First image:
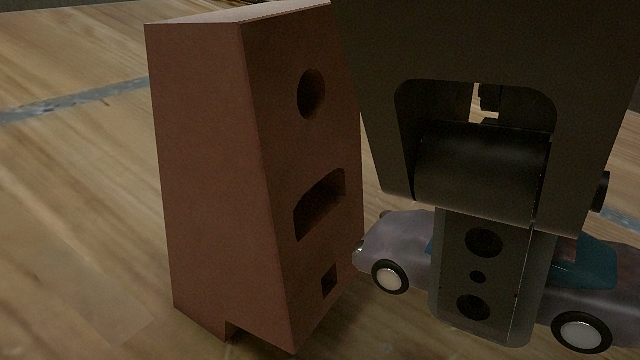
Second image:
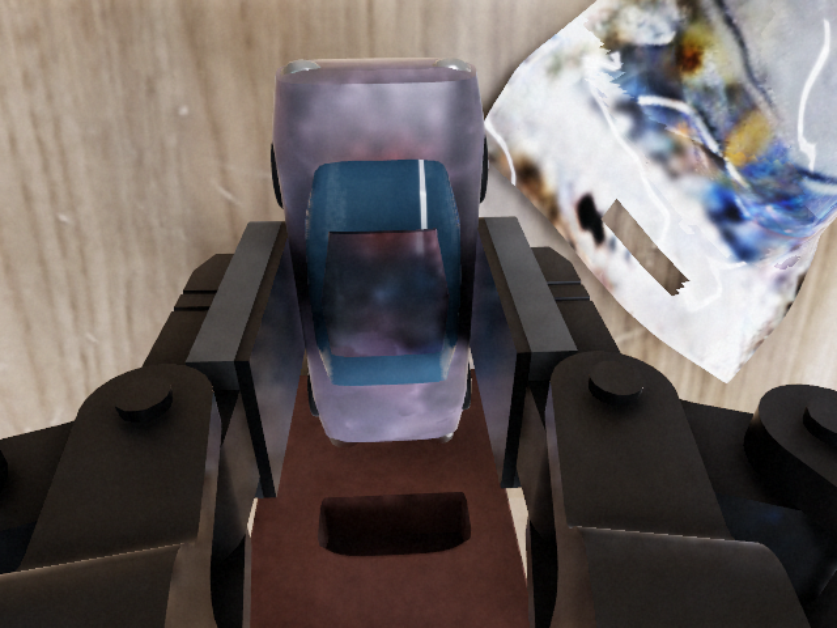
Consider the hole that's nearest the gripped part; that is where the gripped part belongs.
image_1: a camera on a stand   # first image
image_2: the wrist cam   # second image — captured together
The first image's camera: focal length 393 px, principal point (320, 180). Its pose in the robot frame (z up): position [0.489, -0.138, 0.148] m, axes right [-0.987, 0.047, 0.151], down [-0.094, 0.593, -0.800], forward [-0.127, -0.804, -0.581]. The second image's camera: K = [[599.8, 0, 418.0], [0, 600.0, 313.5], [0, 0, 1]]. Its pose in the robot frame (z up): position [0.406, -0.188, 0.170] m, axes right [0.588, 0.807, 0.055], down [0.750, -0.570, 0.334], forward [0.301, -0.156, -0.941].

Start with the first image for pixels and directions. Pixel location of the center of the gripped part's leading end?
(365, 235)

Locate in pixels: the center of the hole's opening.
(321, 199)

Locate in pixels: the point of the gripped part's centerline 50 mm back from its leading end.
(549, 278)

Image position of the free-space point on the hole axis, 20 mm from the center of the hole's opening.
(379, 214)

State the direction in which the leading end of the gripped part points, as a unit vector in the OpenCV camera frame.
[-0.84, -0.13, 0.53]

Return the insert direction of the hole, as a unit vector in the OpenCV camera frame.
[-0.84, -0.19, 0.51]

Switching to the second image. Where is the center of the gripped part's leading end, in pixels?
(392, 436)

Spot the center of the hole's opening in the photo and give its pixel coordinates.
(394, 523)

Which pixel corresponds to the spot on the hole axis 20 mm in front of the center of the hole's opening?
(392, 456)

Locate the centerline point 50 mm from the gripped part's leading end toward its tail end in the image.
(383, 216)

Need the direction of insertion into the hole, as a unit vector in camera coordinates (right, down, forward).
[0.00, 0.82, 0.58]

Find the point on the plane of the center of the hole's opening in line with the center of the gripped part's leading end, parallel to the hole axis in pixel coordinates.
(393, 486)

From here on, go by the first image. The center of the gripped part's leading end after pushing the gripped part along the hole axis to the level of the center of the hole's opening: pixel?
(323, 223)

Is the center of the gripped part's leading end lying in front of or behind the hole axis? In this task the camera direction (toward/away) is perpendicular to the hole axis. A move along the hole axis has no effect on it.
behind

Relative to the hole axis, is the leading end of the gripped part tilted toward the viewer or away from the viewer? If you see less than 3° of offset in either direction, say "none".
none

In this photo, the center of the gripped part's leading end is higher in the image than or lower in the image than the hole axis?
lower

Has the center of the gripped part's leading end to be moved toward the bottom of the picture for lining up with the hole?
no

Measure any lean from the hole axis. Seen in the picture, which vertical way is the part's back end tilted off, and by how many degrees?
Up, 3°
